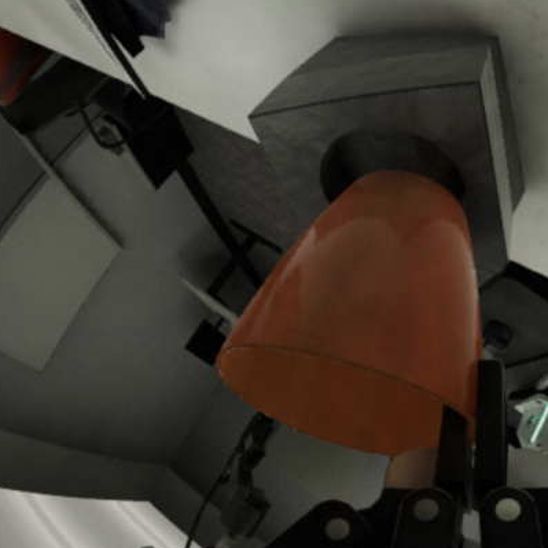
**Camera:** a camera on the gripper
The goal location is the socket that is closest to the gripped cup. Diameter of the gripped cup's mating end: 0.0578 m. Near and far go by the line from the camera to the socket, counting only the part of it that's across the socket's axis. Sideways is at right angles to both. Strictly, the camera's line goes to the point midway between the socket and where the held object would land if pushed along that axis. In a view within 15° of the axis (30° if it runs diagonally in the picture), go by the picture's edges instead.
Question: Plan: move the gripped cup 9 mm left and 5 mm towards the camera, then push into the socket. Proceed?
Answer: Yes. It's already straight, so go ahead.
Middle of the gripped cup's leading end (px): (404, 219)
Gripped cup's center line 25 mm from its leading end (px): (388, 269)
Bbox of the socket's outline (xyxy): [320, 126, 465, 244]
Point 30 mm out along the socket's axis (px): (367, 248)
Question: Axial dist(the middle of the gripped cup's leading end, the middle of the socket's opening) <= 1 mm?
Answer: No
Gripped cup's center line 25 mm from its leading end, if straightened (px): (387, 268)
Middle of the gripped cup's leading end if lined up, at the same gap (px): (385, 203)
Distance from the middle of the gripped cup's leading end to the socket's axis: 10 mm
